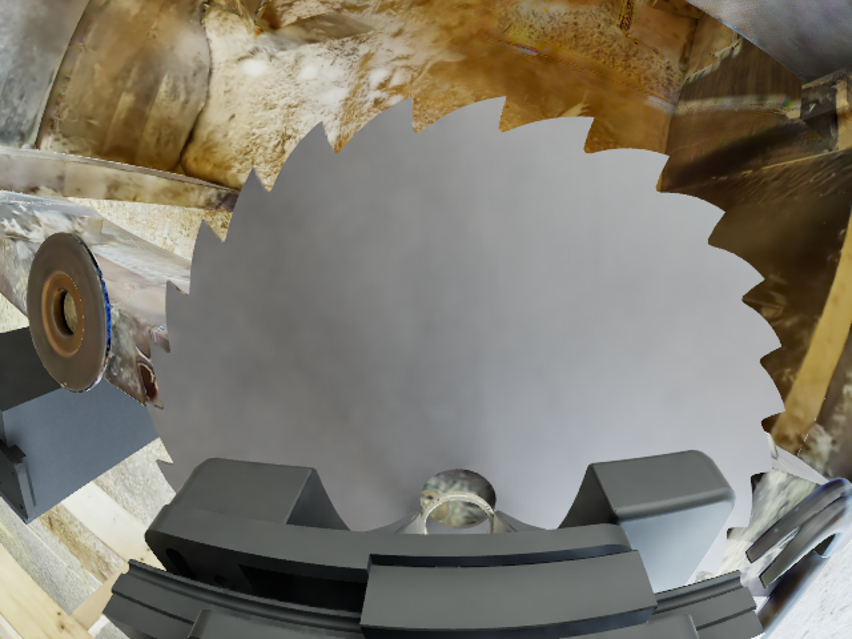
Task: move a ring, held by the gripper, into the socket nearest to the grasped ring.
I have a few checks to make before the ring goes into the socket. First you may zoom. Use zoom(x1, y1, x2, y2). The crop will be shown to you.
zoom(380, 420, 540, 580)
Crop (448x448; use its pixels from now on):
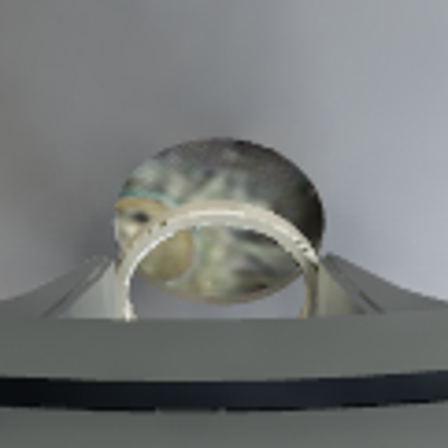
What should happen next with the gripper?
Tilt the ring's rear end 5° away from the camera, pivoting on its leading end. Shift the ring 8 mm towards the camera. Then guide it straight in.
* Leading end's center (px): (216, 289)
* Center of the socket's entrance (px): (219, 226)
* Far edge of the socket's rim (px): (213, 306)
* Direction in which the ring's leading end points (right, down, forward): [0.07, -0.07, 0.99]
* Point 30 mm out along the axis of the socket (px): (209, 360)
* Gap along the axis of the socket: 5 mm
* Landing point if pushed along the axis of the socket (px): (217, 269)
